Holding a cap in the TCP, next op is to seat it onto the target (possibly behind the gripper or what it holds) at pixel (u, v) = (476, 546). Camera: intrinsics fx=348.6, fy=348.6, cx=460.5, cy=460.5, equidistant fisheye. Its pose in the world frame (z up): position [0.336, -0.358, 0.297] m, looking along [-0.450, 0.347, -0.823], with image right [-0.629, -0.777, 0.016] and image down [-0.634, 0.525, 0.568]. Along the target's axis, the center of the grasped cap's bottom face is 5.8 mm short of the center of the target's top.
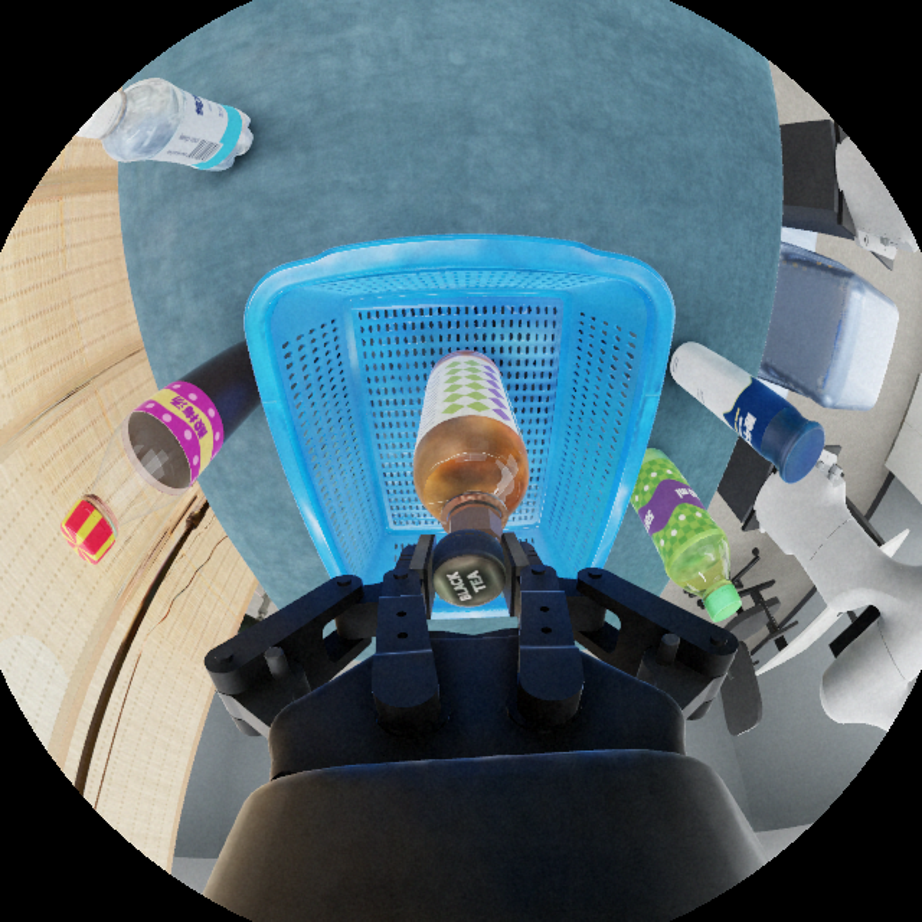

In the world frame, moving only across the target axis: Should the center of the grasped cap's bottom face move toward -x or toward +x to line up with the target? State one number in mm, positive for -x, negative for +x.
2.0
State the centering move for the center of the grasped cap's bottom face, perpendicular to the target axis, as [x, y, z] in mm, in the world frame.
[-2.0, -3.0, 0.0]
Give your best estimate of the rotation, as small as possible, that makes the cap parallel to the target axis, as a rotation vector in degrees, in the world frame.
[-7, -10, 0]
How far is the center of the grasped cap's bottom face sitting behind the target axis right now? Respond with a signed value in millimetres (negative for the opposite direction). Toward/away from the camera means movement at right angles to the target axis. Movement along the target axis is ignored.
0.1
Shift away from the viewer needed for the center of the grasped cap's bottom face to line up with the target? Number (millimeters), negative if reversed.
-0.1
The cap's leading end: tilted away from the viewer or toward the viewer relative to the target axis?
Away
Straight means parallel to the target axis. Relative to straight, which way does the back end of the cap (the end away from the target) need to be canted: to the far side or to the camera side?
Far side
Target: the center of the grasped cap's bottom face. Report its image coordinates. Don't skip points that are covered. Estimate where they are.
(468, 557)
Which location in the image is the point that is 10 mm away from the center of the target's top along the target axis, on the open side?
(477, 564)
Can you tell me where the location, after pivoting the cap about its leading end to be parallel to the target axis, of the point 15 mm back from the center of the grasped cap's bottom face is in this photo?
(469, 586)
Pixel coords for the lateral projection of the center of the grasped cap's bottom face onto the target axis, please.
(476, 557)
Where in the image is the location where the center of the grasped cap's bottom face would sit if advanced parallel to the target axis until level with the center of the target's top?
(467, 547)
